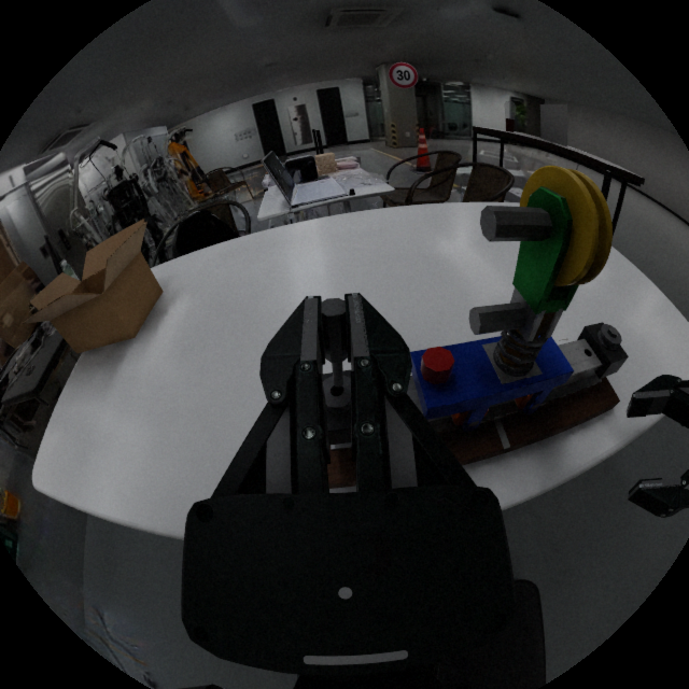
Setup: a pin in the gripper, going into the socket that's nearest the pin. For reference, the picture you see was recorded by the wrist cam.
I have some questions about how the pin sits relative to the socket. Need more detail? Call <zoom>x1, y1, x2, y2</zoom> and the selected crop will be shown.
<zoom>280, 340, 390, 450</zoom>
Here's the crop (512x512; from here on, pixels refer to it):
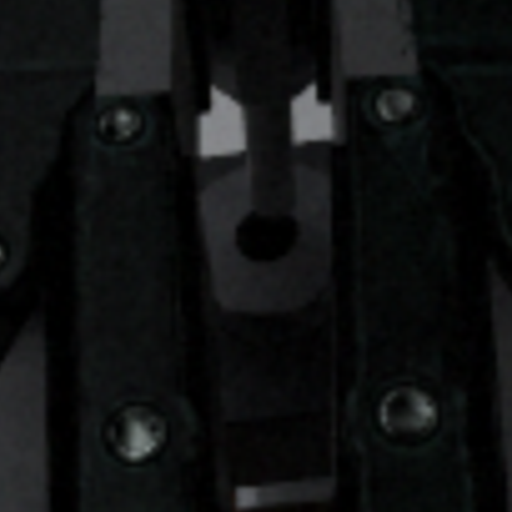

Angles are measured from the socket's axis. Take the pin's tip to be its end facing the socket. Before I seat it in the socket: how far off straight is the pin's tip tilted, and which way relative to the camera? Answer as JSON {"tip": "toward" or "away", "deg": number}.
{"tip": "toward", "deg": 3}

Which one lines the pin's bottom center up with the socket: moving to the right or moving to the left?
Left

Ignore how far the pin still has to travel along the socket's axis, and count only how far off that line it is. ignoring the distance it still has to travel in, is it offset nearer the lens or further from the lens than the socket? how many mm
further from the lens, 1.4 mm

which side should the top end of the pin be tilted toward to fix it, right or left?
left

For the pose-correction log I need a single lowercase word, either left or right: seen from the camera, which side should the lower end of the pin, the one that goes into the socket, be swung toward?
right

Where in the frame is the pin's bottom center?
(273, 204)

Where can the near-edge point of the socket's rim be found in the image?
(273, 256)

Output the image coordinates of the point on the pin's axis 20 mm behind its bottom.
(266, 96)

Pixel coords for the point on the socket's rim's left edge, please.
(239, 242)

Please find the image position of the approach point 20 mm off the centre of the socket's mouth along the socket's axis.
(238, 142)

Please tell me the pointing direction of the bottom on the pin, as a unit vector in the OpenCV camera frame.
[0.03, 0.74, 0.68]

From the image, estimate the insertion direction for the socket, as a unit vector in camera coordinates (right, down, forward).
[0.14, 0.67, 0.72]

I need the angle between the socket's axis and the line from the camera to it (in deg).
35°

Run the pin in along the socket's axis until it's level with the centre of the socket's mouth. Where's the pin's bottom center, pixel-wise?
(278, 221)

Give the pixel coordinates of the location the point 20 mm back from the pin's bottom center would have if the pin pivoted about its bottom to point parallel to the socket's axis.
(246, 107)

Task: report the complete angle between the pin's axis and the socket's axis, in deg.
8°
